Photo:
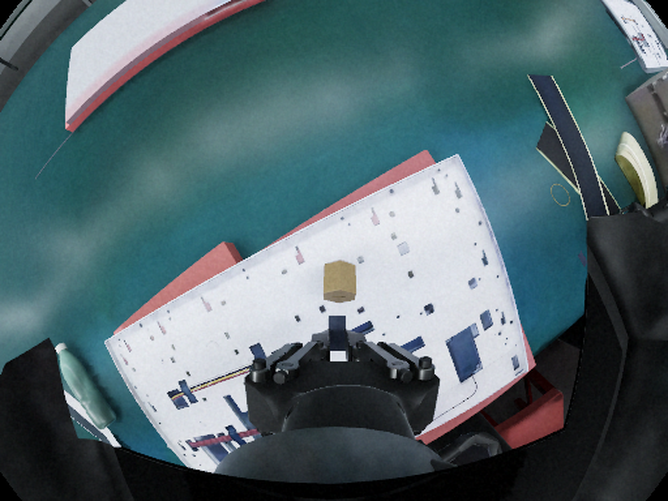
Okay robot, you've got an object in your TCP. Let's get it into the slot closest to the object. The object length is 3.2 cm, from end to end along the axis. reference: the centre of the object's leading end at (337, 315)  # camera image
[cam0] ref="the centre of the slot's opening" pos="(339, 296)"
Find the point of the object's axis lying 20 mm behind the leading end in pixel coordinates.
(336, 337)
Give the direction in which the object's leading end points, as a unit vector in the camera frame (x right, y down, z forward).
[0.01, -0.89, 0.45]
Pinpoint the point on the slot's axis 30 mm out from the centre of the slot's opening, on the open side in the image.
(339, 329)
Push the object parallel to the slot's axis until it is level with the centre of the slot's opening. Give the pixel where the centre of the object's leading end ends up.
(337, 297)
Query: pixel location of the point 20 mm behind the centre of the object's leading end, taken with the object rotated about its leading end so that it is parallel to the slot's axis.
(336, 337)
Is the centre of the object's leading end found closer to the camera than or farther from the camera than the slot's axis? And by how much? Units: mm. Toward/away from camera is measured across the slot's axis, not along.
Unclear from this view: somewhere between 5.0 mm closer and 8.0 mm farther. A closer look or another angle would help.
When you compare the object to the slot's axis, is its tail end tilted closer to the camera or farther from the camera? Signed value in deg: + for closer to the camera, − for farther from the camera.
-5
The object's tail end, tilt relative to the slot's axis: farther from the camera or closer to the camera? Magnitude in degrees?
5° farther
